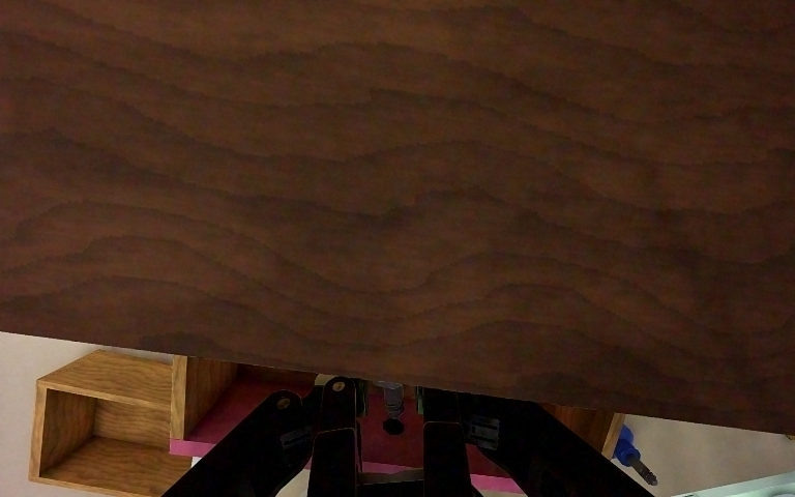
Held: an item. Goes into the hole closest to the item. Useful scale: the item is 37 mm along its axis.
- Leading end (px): [395, 416]
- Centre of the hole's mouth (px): [393, 425]
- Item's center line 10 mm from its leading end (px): [394, 399]
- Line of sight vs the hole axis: 50 degrees
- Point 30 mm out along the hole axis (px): [402, 375]
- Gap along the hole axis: 9.1 mm
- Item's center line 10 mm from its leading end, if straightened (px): [398, 399]
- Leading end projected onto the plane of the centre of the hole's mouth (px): [392, 431]
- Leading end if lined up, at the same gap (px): [396, 410]
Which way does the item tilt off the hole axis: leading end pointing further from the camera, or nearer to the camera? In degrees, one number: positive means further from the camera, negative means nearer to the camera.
2
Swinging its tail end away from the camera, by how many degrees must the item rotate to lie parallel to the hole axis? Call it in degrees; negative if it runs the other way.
2
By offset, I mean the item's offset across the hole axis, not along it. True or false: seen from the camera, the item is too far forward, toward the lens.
True
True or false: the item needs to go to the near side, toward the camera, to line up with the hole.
False
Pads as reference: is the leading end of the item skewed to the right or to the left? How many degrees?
0 degrees
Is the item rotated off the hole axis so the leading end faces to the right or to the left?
Right
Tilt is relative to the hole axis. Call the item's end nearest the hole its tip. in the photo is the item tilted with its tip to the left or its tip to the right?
right
